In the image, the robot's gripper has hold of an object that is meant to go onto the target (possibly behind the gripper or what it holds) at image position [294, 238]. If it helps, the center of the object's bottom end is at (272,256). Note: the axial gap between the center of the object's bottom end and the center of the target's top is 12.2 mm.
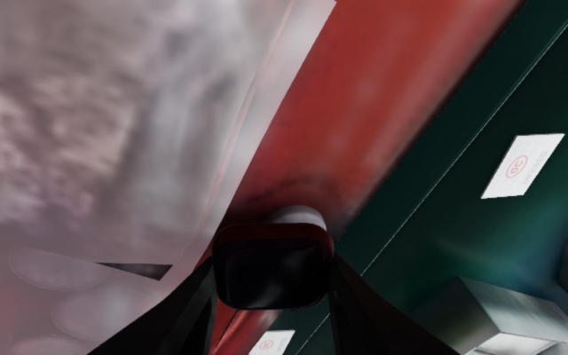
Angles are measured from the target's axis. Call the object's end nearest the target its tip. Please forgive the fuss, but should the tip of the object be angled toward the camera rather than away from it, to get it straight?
Yes
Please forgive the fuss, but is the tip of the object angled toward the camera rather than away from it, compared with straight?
No
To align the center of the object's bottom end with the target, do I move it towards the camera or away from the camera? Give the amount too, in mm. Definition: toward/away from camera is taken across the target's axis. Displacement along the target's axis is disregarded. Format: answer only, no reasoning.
Away, 7.1 mm
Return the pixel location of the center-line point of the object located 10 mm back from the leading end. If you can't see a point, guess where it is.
(273,276)
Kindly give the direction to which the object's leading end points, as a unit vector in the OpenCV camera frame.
[-0.04, -0.52, 0.86]
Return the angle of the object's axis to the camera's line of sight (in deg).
46 degrees
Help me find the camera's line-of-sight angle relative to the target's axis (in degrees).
49 degrees
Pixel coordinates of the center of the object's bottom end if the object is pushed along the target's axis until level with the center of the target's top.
(268,233)
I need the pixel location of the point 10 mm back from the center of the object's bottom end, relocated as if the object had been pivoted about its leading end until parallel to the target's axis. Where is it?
(276,277)
